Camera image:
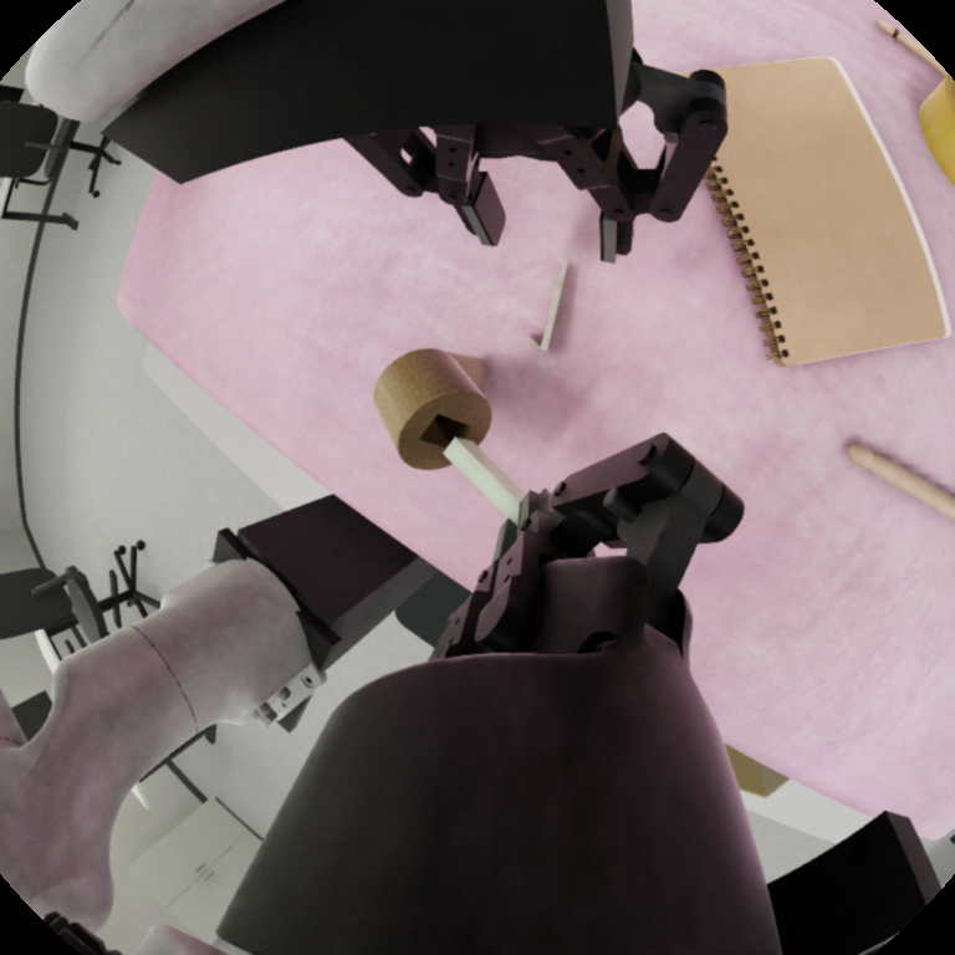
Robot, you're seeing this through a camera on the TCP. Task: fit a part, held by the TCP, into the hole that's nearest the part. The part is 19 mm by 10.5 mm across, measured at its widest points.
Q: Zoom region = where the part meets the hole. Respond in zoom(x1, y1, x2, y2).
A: zoom(370, 390, 510, 530)
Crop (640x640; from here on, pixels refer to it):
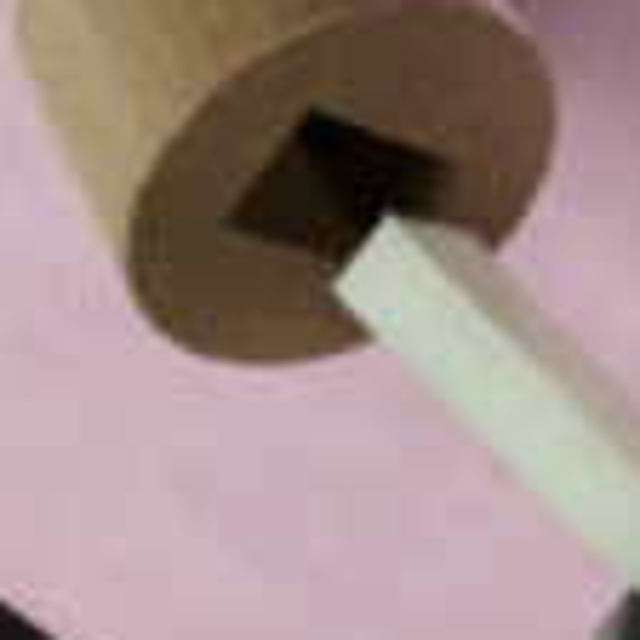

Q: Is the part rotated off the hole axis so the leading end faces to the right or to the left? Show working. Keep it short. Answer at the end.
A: Leading end at (404, 260)
30 mm back along its center line: (607, 449)
If it were straight, that would be at (539, 469)
The difference has a component of 68.5 px to the right
At about 10.31 px/mm, that's 68.5 / 10.31 = 6.6 mm
Its tail end leans asin(6.6 / 30) = 13° that way, so its leading end points to the left
Answer: Left

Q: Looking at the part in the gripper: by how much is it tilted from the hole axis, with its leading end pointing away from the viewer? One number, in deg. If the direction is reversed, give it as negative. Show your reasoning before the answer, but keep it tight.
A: If it were straight, the part would be seen about 52° from end-on
It's seen about 65° from end-on
Its tail end leans 65 - 52 = 13° away from the viewer, so its leading end points toward the viewer
Answer: -13

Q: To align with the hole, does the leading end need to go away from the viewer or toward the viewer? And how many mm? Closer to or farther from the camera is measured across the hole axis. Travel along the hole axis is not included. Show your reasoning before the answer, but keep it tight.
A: Leading end at (404, 260), hole at (350, 196)
Gap along the axis ≈ 5.9 mm
Pushed straight in, it lands at (380, 223)
Its miss has a component of 39.1 px away from the viewer
Scale that way ≈ 6.12 px/mm
Offset = 39.1 / 6.12 = 6.4 mm
Answer: 6.4 mm toward

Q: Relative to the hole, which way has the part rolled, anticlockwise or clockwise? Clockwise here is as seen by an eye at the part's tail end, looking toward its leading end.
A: Clockwise

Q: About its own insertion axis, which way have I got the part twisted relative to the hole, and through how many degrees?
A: Clockwise, through 5 degrees.

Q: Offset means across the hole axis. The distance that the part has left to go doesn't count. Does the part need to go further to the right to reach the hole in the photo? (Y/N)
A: N

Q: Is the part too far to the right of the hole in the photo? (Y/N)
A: Y

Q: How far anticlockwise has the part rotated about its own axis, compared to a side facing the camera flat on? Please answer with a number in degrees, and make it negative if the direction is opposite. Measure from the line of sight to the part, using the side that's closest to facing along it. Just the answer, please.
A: 14
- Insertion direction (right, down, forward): [-0.46, -0.70, 0.55]
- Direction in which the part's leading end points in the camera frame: [-0.68, -0.65, 0.34]
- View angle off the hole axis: 50 deg
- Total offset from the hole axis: 6.5 mm
